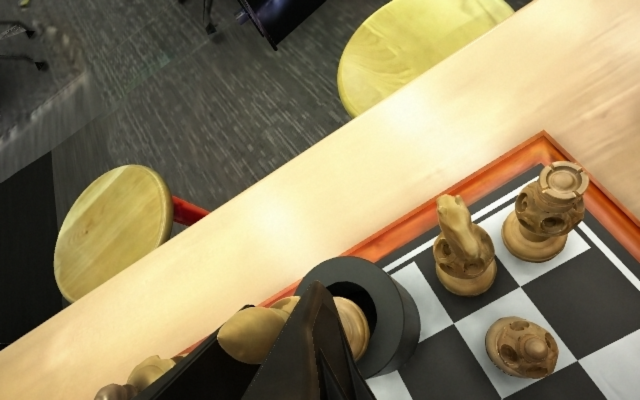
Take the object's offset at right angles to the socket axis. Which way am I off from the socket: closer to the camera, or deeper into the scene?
Deeper into the scene.

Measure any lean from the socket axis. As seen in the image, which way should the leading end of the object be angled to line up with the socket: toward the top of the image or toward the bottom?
bottom

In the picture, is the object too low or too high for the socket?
It's too low in the picture.

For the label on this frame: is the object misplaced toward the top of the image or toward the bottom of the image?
Bottom

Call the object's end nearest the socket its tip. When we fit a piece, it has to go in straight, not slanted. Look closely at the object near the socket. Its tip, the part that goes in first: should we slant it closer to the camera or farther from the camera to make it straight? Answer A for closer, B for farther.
A

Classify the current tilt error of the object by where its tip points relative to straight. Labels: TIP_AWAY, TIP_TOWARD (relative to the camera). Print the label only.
TIP_AWAY

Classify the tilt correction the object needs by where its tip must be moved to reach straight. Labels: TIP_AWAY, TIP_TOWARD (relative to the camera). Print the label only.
TIP_TOWARD
